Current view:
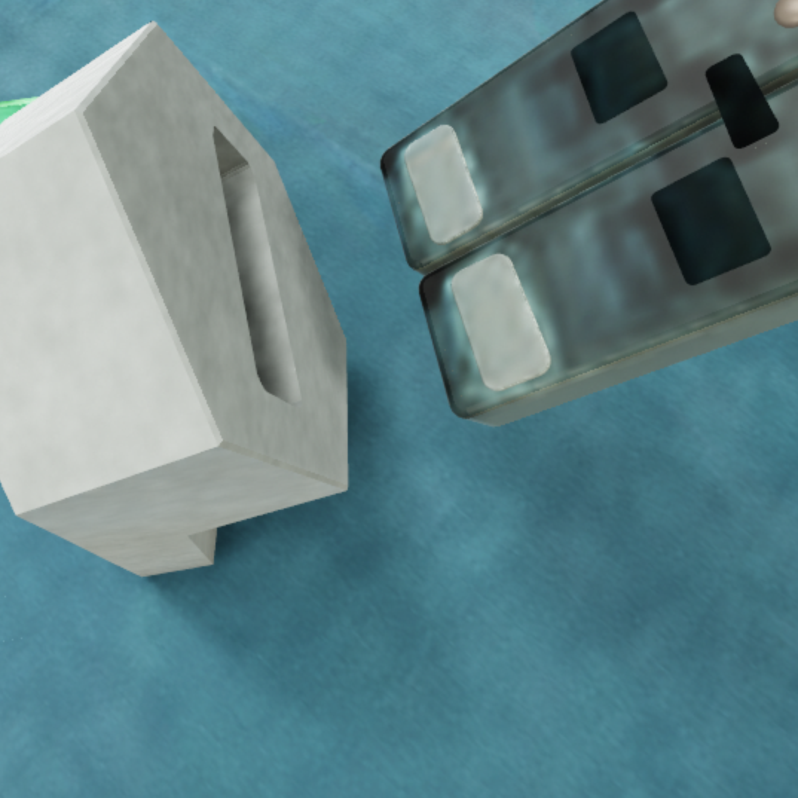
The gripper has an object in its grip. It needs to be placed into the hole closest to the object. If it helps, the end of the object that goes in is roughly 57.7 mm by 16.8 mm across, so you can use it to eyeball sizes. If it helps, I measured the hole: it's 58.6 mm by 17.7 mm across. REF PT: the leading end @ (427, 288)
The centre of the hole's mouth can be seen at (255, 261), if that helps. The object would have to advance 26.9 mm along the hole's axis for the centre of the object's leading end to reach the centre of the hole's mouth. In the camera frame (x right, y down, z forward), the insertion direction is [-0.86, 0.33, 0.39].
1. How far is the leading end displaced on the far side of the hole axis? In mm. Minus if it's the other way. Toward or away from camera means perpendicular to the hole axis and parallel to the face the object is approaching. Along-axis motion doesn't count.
10.0
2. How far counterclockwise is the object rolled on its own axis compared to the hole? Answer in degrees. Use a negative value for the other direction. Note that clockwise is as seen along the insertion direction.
1
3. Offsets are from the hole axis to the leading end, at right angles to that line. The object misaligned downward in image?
Yes
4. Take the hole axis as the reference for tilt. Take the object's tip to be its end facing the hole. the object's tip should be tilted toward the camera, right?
yes
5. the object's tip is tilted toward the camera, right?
no
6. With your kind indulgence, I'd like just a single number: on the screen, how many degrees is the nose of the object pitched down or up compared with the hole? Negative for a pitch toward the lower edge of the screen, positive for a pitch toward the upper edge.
-6°
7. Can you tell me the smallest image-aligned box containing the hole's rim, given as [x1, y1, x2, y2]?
[209, 120, 304, 412]
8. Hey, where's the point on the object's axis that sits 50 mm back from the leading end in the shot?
(721, 138)
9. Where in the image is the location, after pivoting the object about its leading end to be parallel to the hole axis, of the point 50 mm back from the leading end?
(721, 172)
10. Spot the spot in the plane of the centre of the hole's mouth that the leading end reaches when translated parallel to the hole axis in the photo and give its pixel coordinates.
(304, 337)
